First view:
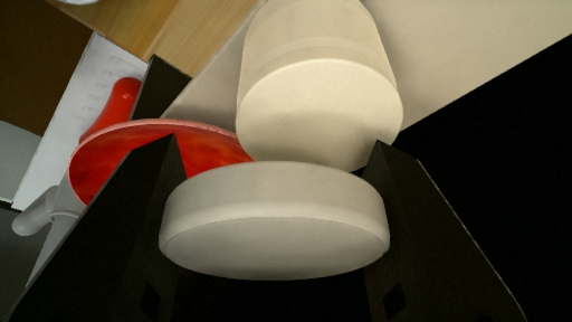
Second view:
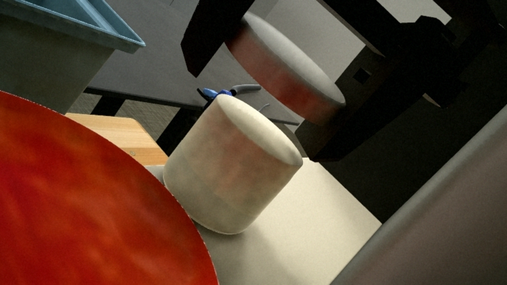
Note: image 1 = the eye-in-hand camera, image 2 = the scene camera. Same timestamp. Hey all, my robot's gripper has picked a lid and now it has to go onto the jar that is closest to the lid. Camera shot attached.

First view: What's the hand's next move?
Tilt the lid's tail end 5.8° toward the viewer, pivoting on its leading end. Move the lid 10 mm to the right and 6 mm toward the viewer. Then guide it straight on.
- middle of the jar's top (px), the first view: (318, 132)
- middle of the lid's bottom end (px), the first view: (275, 216)
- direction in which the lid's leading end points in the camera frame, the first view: [-0.02, -0.84, 0.54]
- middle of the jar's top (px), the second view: (261, 128)
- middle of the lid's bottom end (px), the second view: (277, 76)
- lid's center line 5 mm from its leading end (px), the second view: (287, 65)
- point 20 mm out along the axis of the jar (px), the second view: (297, 85)
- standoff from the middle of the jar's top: 19 mm
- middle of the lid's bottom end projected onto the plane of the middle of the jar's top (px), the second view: (241, 121)
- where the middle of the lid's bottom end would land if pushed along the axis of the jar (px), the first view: (276, 149)
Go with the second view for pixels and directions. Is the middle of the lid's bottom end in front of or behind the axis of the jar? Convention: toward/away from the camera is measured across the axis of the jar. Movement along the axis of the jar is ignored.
in front
